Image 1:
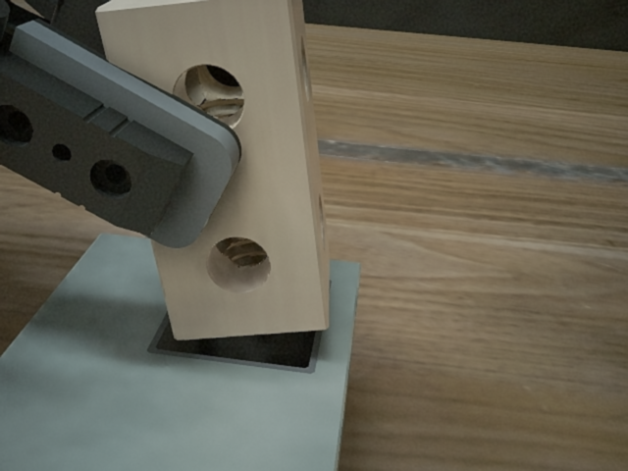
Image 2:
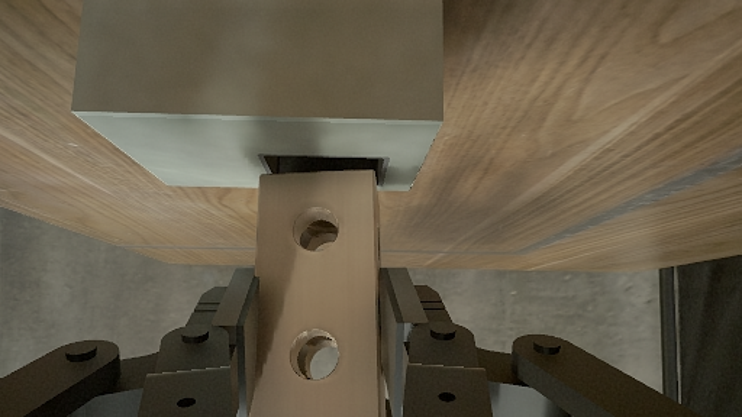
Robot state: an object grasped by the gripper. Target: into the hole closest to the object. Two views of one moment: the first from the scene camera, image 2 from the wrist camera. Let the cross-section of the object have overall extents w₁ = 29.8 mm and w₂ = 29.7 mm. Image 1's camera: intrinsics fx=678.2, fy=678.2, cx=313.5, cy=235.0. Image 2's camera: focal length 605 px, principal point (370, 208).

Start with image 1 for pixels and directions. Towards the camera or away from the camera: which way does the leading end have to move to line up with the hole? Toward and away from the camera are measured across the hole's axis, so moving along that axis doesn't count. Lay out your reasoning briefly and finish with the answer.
Image 1: leading end at (258, 294), hole at (247, 312)
Image 2: leading end at (324, 192), hole at (325, 171)
Let g be the gap along the axis, d the offset away from image 1's camera, and s the offset to the right in image 1
s ≈ 2.4 mm
In image 1 it looks 3.7 mm out along the axis: 0.8 g + 0.6 d - 0.01 s = 3.7
In image 2 it looks -0.4 mm across the axis (right is positive): 0.97 d + 0.23 s = -0.4
Solving: g = 5.4 mm, d = -1.0 mm
Answer: Away

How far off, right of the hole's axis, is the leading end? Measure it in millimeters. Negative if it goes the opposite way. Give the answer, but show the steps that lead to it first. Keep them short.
Leading end at (258, 294), hole at (247, 312)
Gap along the axis ≈ 5.3 mm
Pushed straight in, it lands at (258, 315)
Its miss has a component of 11.2 px right
Scale that way ≈ 4.71 px/mm
Offset = 11.2 / 4.71 = 2.4 mm
Answer: +2.4

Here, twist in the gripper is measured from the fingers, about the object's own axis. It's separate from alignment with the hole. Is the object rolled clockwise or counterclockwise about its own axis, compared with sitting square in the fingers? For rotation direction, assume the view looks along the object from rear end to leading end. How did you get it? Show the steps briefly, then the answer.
Across its leading end, its midline runs from (188, 300) to (329, 289)
Square in the fingers, that would run from (191, 295) to (328, 294)
So it's rolled about 8° counterclockwise
Answer: Counterclockwise

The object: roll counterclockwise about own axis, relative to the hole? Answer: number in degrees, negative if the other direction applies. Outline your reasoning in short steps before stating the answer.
Across its leading end, its midline runs from (188, 300) to (329, 289)
Matched to the hole, that would run from (190, 296) to (329, 293)
So it's rolled about 6° counterclockwise
Answer: +6

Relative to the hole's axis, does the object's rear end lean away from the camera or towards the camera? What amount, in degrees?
4° away
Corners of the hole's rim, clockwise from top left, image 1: (196, 266), (325, 281), (308, 368), (154, 348)
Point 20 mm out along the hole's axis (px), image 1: (248, 231)
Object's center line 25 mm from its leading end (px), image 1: (240, 184)
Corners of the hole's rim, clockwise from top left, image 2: (262, 155), (384, 158), (378, 185), (276, 182)
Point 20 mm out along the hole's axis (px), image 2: (323, 243)
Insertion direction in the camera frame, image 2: [0.01, -0.98, 0.19]
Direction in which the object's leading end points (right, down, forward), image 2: [-0.02, -0.94, 0.35]
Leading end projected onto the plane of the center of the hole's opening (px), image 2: (324, 173)

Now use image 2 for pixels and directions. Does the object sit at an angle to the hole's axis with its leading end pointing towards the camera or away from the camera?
Away

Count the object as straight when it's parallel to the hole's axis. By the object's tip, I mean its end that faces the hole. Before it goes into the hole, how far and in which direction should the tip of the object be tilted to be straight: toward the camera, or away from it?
10° toward the camera
